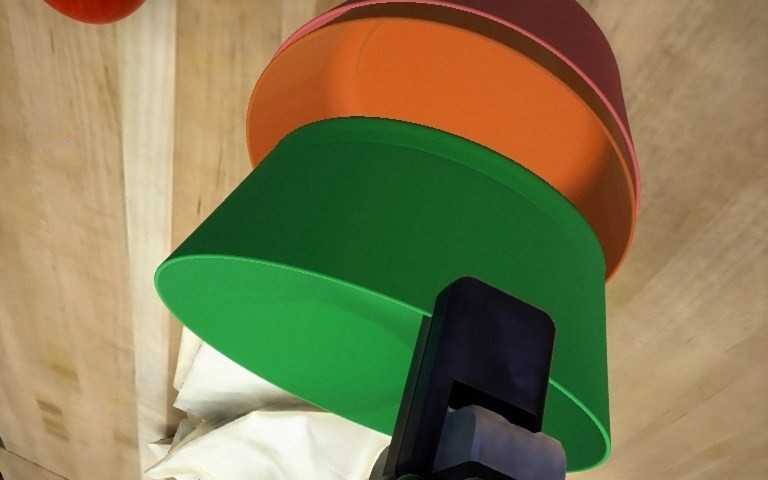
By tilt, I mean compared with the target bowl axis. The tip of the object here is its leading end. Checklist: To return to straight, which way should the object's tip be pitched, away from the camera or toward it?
The tip should be pitched 13.8° away from the camera.
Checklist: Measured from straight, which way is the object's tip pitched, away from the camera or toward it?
The tip is pitched 13.8° toward the camera.
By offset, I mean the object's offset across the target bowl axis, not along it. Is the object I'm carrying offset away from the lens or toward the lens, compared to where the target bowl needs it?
It's offset toward the lens.
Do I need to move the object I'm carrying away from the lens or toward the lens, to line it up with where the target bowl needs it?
I need to move it away from the lens.
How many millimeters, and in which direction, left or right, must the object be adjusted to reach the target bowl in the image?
4.8 mm, left
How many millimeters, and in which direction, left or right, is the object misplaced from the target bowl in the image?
4.8 mm, right
